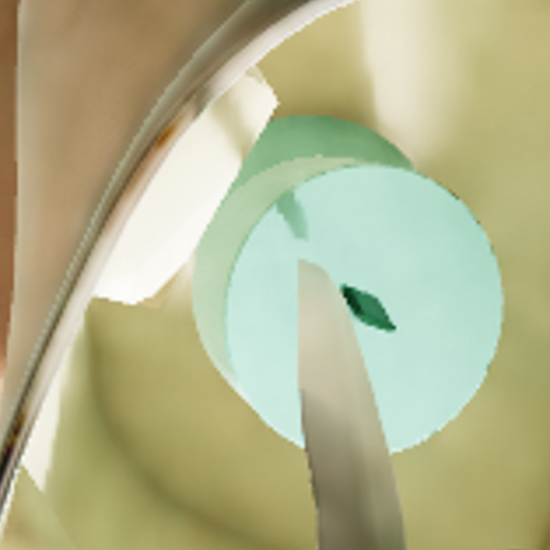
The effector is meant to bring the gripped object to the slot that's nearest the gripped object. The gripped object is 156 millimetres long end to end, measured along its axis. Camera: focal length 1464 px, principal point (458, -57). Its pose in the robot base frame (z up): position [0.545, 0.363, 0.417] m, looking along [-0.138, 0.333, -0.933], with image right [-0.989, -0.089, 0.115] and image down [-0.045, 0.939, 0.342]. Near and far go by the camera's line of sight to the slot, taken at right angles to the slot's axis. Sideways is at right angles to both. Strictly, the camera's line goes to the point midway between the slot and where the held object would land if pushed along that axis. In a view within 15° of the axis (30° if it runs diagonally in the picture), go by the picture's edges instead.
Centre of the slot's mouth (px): (367, 309)
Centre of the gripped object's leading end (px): (318, 271)
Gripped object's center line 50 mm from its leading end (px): (327, 339)
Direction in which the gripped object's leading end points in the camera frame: [-0.12, 0.06, 0.99]
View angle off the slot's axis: 16.7°
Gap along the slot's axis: 3.4 mm
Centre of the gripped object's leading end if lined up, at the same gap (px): (373, 312)
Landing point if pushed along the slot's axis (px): (313, 269)
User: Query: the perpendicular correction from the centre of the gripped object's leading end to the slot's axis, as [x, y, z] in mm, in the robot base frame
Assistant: [-8.8, 6.2, 1.4]
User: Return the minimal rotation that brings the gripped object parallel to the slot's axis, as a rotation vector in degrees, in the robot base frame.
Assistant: [3, -11, -5]
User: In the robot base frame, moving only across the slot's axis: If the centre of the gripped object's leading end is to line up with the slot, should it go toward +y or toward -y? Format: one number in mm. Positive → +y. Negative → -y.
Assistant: 6.2
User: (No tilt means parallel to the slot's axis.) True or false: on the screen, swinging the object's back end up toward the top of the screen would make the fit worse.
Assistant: False
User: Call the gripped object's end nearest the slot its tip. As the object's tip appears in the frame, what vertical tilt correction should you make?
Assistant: Tip tilted down
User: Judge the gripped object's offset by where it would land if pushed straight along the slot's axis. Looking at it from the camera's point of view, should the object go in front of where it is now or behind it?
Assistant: behind
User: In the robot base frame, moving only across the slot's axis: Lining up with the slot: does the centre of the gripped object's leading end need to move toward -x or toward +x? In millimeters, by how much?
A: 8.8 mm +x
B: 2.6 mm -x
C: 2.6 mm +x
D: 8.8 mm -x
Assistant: D
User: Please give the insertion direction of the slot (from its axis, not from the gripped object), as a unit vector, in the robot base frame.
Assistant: [0.18, 0.44, -0.88]
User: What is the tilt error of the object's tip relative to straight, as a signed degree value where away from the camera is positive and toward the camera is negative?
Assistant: +9.1°
